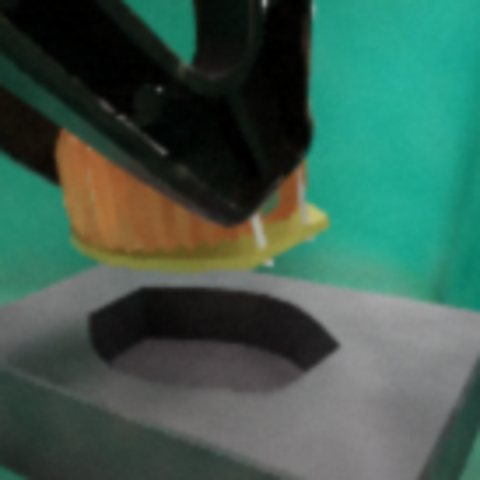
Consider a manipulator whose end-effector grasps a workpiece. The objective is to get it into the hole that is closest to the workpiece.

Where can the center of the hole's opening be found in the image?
(204, 329)
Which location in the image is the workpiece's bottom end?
(186, 232)
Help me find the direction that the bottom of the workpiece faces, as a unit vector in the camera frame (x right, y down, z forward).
[0.14, 0.89, 0.43]
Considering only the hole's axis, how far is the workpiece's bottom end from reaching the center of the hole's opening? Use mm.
13.2 mm
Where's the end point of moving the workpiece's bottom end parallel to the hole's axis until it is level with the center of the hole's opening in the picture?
(189, 322)
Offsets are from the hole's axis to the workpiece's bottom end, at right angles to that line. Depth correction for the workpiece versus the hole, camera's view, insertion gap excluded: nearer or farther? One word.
nearer
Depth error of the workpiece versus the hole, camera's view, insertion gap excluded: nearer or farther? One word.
farther
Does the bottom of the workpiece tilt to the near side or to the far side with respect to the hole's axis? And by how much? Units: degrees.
Far side, 2 deg
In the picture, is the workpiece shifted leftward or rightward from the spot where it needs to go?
It's shifted leftward.
